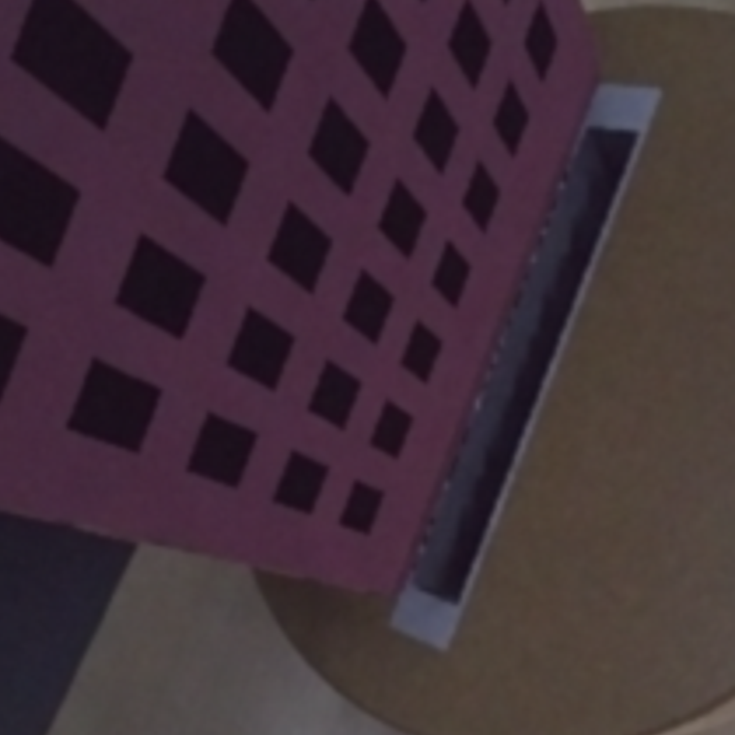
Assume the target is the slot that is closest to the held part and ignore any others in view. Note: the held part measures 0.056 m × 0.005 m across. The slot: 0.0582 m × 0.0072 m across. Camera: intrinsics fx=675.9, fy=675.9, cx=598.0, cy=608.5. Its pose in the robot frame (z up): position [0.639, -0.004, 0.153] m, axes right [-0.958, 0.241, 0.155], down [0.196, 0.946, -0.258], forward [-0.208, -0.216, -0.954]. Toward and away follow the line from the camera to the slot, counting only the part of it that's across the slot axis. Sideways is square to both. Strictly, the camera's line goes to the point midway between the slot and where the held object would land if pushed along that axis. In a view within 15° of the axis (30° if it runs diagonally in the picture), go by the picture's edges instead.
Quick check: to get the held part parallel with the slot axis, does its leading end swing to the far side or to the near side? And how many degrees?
1° to the near side

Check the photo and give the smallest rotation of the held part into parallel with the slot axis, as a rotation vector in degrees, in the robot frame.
[1, 1, 0]

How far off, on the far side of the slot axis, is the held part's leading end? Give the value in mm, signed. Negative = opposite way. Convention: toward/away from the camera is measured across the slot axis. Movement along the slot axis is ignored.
-3

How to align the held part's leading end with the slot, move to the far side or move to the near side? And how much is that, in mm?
3 mm to the far side

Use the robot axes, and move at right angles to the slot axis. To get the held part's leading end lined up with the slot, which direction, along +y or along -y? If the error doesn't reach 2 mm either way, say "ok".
-y

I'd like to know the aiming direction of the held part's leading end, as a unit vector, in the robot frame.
[-0.47, -0.01, -0.88]

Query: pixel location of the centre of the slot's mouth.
(523, 362)

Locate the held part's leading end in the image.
(488, 334)

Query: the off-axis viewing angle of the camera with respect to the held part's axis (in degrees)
39

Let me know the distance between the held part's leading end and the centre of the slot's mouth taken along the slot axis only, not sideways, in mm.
10

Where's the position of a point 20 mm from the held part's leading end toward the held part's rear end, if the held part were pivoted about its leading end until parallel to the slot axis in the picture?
(356, 195)

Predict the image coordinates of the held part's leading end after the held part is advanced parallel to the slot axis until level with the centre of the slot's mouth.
(531, 380)

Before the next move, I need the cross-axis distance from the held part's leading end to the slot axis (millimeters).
3
